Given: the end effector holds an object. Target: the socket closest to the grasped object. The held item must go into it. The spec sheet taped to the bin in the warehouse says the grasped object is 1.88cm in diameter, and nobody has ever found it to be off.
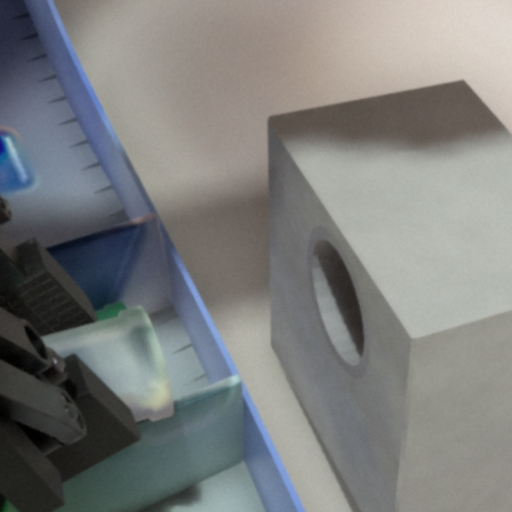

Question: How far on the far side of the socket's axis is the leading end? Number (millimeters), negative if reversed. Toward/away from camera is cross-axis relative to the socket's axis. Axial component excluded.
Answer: -4
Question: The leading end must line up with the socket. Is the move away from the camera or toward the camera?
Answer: away
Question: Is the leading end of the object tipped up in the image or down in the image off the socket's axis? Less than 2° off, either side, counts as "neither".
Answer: neither
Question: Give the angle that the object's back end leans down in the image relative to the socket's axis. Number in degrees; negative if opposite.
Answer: +1
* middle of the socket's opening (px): (337, 302)
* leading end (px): (155, 360)
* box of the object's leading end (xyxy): [137, 305, 173, 415]
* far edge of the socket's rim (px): (318, 308)
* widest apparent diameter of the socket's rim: 131 px
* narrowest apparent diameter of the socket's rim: 40 px
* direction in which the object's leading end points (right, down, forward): [0.85, -0.25, 0.45]
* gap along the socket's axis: 34 mm
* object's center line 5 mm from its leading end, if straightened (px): (124, 369)
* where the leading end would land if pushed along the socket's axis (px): (344, 308)
